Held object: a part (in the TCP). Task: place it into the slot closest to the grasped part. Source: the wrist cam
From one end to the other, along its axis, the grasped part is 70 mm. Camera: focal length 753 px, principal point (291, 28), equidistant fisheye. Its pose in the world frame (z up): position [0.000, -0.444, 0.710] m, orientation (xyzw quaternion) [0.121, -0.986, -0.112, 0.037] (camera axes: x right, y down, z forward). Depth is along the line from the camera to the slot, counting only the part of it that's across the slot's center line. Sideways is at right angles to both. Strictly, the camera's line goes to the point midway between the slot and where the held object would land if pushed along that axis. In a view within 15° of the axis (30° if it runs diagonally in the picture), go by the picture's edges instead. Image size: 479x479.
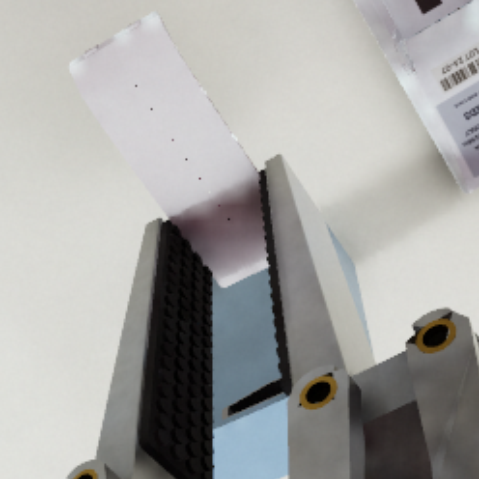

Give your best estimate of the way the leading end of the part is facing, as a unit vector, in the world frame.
[-0.70, 0.72, -0.02]
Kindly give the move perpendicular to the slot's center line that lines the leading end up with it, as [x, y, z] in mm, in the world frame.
[11.8, 11.9, 9.0]
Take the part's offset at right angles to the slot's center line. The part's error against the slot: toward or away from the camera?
Away
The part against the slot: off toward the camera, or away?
away
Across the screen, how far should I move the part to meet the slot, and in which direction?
18.9 mm to the left
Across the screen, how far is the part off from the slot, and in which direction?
18.9 mm to the right
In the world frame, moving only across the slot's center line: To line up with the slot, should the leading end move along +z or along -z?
+z
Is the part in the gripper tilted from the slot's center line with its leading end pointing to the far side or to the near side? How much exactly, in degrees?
far side, 1°
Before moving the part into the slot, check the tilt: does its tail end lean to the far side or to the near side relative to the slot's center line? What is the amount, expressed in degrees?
near side, 1°
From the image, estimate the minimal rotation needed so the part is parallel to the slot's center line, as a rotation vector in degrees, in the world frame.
[1, 1, 1]
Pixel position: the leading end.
(265, 266)
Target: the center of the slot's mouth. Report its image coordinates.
(272, 389)
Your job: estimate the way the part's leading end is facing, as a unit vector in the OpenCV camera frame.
[0.50, 0.83, 0.24]
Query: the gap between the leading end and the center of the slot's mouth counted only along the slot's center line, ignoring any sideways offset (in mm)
30.1 mm
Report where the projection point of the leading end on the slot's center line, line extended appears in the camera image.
(208, 313)
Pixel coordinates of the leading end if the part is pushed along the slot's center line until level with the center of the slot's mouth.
(323, 343)
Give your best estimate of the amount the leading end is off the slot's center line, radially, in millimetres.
19.0 mm
